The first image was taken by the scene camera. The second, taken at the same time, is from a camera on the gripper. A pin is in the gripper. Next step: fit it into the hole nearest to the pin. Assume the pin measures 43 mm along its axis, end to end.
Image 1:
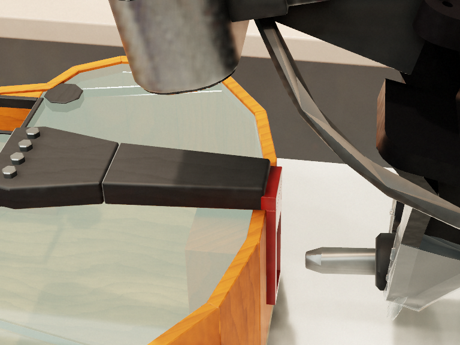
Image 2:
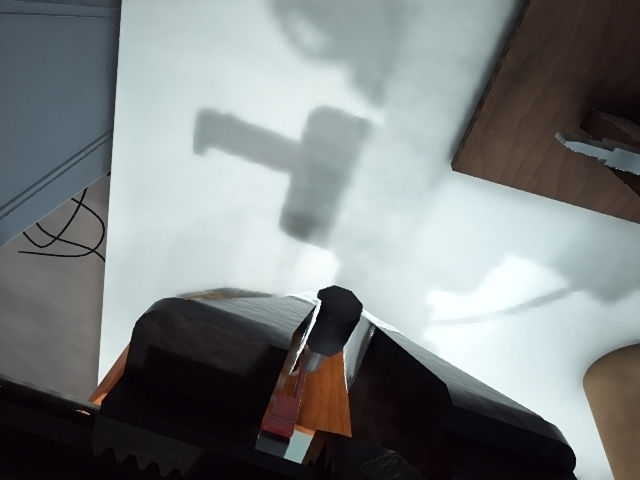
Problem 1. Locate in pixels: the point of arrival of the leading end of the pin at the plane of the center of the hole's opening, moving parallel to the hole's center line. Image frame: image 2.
(301, 380)
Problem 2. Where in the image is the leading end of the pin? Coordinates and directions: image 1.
(305, 260)
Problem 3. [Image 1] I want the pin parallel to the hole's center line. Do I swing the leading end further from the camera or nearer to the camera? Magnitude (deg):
3° nearer
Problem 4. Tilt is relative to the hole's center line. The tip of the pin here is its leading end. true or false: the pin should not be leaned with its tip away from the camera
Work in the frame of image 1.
true
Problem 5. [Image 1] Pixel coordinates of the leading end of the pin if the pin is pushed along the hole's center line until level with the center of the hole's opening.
(276, 257)
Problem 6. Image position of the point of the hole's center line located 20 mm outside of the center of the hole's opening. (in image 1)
(342, 257)
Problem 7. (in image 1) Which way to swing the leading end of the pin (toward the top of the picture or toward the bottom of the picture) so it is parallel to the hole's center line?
up
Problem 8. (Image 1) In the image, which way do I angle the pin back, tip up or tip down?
Tip up
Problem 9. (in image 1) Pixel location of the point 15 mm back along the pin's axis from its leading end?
(355, 261)
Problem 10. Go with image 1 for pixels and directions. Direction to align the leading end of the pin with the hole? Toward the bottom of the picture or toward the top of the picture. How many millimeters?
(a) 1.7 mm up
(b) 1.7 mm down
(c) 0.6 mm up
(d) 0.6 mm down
a
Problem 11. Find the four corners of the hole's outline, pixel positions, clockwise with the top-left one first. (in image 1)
(280, 211), (279, 270), (276, 291), (276, 232)
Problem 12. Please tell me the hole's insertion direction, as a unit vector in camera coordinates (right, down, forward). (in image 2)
[-0.31, 0.77, 0.55]
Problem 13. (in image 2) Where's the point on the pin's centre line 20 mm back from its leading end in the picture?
(322, 339)
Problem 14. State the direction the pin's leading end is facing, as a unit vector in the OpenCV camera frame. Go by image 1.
[-0.99, -0.01, 0.17]
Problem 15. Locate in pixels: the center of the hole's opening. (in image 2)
(289, 368)
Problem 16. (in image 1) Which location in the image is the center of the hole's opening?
(278, 252)
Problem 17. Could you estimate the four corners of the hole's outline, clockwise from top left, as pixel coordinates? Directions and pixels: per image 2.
(284, 343), (305, 351), (294, 396), (271, 388)
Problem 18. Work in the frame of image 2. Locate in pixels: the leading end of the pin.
(308, 367)
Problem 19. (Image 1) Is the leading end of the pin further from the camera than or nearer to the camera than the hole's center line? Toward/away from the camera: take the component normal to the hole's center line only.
nearer
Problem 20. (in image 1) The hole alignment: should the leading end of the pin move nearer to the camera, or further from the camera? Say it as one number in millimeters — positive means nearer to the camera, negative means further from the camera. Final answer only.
-7.3
